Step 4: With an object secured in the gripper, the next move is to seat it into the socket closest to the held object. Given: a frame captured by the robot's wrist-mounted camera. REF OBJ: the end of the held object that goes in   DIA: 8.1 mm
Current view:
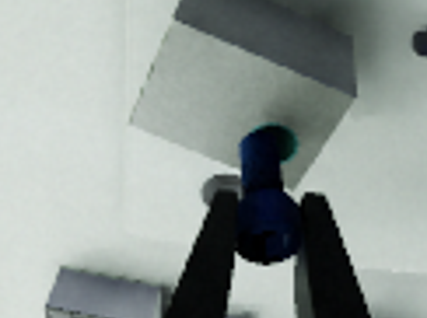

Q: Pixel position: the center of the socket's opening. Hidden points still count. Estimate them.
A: (272, 144)

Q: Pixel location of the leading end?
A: (258, 144)

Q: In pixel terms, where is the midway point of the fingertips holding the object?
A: (261, 198)

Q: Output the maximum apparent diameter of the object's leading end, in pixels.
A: 39

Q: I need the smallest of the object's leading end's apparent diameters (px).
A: 29

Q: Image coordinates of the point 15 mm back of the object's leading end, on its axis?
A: (263, 193)

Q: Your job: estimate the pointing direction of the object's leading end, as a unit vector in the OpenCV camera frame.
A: [-0.02, -0.52, 0.85]

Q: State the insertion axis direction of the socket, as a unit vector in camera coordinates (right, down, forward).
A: [0.13, -0.49, 0.86]

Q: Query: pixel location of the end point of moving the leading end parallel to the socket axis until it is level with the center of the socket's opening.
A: (260, 130)

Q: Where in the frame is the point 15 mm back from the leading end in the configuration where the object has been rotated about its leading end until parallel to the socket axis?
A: (252, 190)

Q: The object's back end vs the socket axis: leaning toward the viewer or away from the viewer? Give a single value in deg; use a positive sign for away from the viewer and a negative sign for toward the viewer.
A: +1

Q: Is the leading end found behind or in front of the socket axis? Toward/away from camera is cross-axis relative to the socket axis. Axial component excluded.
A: In front

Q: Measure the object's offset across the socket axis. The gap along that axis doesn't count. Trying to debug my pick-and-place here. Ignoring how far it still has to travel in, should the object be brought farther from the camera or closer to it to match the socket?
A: Farther

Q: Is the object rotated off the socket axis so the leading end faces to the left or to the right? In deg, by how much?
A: 9 degrees left

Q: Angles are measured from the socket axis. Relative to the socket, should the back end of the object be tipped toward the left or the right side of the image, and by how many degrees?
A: Toward the left side, 9 degrees
